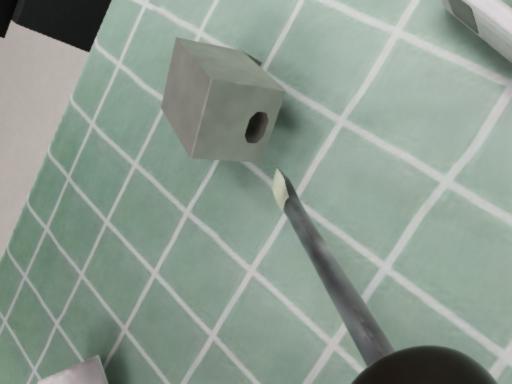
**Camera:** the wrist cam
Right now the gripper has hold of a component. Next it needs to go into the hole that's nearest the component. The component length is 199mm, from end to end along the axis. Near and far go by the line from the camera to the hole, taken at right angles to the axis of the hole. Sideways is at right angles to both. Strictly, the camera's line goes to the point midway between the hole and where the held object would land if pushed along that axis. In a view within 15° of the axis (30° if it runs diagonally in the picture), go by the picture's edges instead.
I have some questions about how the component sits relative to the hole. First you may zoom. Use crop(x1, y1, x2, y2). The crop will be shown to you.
crop(200, 100, 380, 280)
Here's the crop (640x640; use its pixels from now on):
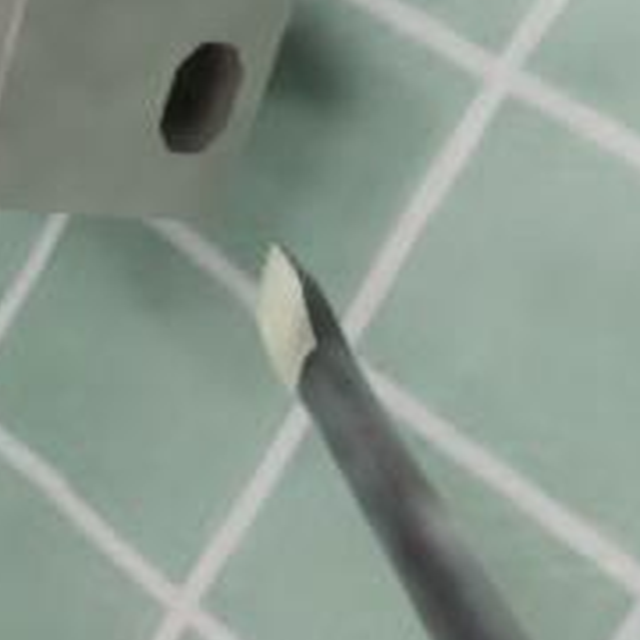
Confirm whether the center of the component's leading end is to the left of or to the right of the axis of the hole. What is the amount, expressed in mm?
Left, 6.5 mm
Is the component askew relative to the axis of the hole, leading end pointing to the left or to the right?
Right
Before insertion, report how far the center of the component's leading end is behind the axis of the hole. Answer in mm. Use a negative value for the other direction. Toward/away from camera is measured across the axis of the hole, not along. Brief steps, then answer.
Leading end at (266, 276), hole at (201, 99)
Gap along the axis ≈ 20.7 mm
Pushed straight in, it lands at (185, 174)
Its miss has a component of 47.1 px away from the viewer
Scale that way ≈ 7.26 px/mm
Offset = 47.1 / 7.26 = 6.5 mm
Answer: 6.5
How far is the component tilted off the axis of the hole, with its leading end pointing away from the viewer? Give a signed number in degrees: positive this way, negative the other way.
21
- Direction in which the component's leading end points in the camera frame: [-0.16, -0.36, 0.92]
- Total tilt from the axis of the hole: 21°
